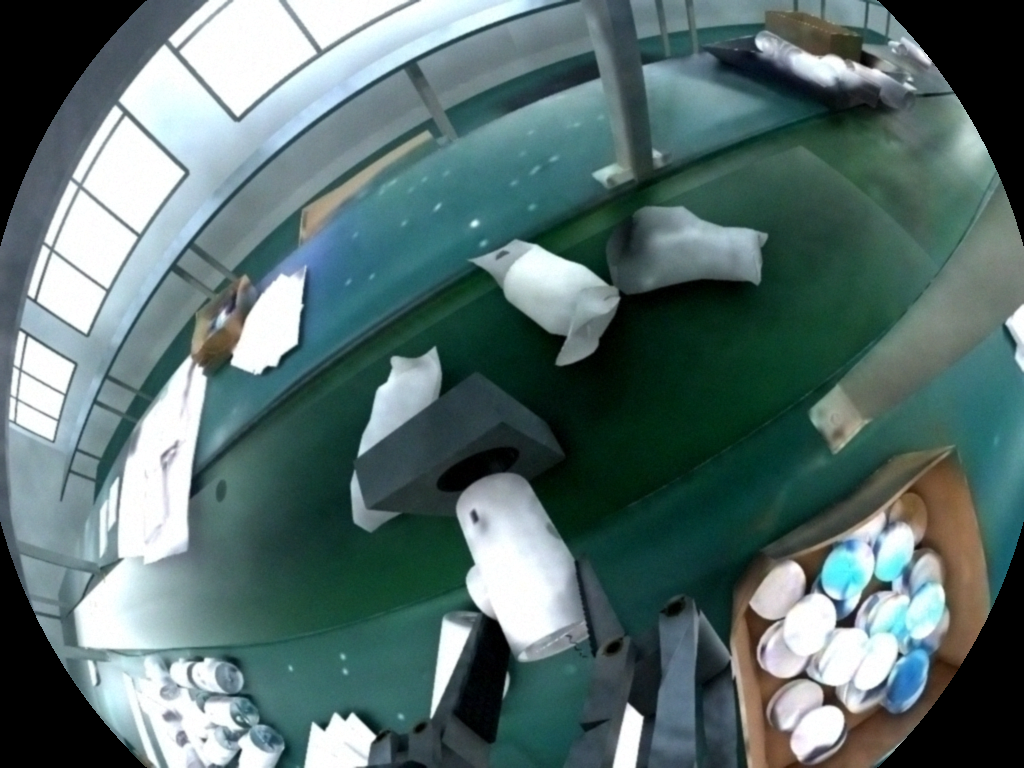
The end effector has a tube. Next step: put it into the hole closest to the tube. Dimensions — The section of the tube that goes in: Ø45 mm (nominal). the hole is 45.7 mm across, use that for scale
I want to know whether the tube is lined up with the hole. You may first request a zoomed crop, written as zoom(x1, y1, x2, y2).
zoom(300, 398, 670, 768)
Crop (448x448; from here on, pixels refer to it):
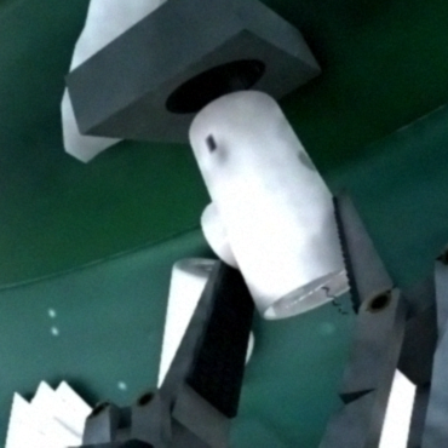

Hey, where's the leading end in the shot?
(233, 121)

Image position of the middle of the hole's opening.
(216, 88)

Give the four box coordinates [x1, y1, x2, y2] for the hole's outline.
[172, 63, 258, 110]

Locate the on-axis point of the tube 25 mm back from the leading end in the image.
(252, 161)

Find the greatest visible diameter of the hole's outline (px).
93

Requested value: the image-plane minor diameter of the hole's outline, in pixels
32

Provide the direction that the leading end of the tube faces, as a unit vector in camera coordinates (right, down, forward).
[-0.37, -0.50, 0.79]

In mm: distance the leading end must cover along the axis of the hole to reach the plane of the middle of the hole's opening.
19 mm

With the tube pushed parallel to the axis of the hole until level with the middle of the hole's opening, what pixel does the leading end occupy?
(217, 88)

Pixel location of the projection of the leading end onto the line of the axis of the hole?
(231, 121)

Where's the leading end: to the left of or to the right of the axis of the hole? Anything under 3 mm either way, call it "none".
none

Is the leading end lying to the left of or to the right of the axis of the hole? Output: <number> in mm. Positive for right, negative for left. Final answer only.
1

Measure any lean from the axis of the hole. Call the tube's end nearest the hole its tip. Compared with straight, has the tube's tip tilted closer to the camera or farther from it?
Farther from the camera.

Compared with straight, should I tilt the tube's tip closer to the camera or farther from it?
Closer to the camera.

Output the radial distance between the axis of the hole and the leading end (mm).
1
